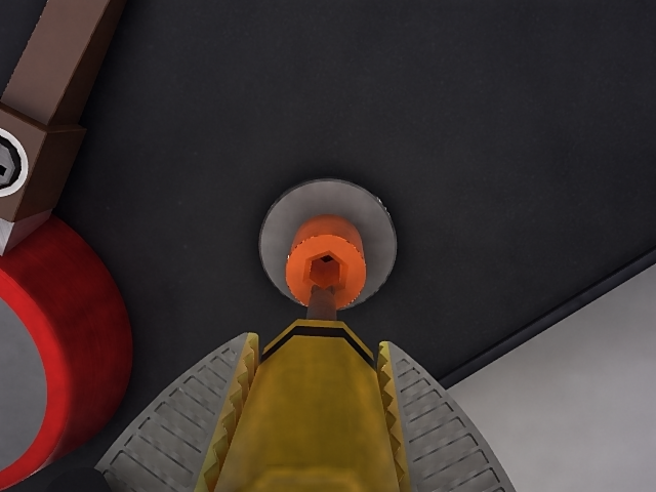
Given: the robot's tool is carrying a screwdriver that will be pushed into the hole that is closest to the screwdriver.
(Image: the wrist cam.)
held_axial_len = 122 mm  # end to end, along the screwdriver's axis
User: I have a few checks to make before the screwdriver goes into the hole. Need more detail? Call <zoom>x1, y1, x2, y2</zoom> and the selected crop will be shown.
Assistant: <zoom>230, 220, 360, 350</zoom>
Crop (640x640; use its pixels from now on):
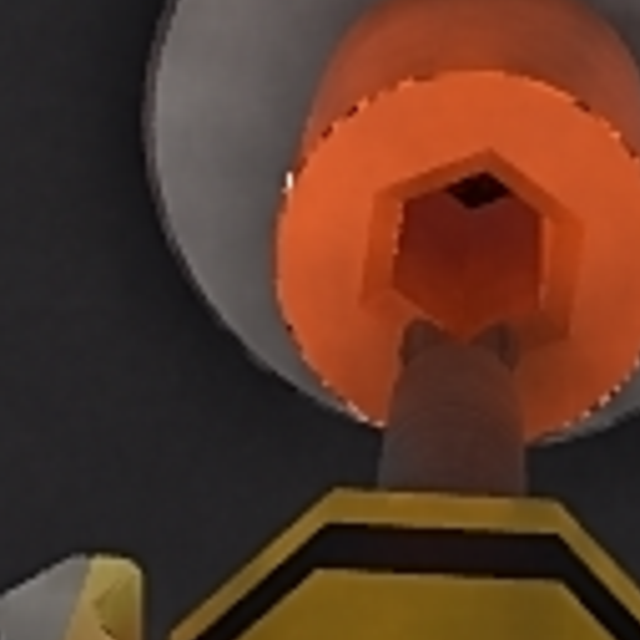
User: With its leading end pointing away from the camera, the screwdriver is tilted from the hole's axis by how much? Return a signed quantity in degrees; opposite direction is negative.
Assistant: 6
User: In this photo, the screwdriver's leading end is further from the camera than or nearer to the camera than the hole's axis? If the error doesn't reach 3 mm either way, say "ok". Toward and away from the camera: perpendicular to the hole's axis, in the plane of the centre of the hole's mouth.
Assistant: further
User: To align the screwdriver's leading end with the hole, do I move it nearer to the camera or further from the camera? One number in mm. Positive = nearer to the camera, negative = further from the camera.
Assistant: 7
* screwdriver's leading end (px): (459, 368)
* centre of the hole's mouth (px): (472, 265)
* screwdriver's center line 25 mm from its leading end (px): (452, 477)
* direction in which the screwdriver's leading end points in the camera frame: [0.01, -0.17, 0.99]
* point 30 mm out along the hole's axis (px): (459, 434)
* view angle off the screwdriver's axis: 15°
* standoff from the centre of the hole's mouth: 2 mm
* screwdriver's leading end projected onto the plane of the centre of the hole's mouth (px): (460, 357)
